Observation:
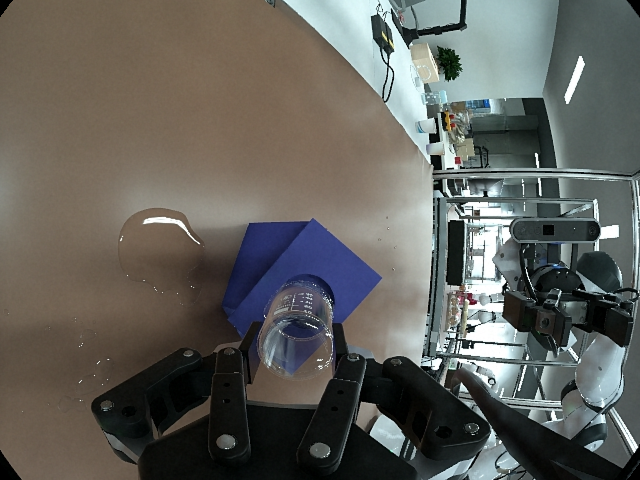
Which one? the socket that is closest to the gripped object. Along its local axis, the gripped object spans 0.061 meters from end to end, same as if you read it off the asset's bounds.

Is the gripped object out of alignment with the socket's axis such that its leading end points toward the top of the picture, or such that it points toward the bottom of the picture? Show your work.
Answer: Leading end at (298, 311)
50 mm back along its center line: (292, 343)
If it were straight, that would be at (286, 332)
The difference has a component of 10.9 px toward the bottom of the picture
At about 1.63 px/mm, that's 10.9 / 1.63 = 6.7 mm
Its back end leans asin(6.7 / 50) = 8° that way, so its leading end points toward the top of the picture
Answer: up
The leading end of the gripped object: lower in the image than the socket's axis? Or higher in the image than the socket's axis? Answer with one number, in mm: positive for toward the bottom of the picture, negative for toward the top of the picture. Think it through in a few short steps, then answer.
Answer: Leading end at (298, 311), socket at (303, 301)
Gap along the axis ≈ 33.5 mm
Pushed straight in, it lands at (303, 301)
Its miss has a component of 0.1 px toward the bottom of the picture
Scale that way ≈ 1.12 px/mm
Offset = 0.1 / 1.12 = 0.1 mm
Answer: 0.1
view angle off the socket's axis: 14°
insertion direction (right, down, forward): [0.06, 0.02, 1.00]
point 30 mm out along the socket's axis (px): (298, 309)
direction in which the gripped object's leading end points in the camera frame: [-0.01, -0.12, 0.99]
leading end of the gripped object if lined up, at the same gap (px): (298, 310)
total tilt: 9°
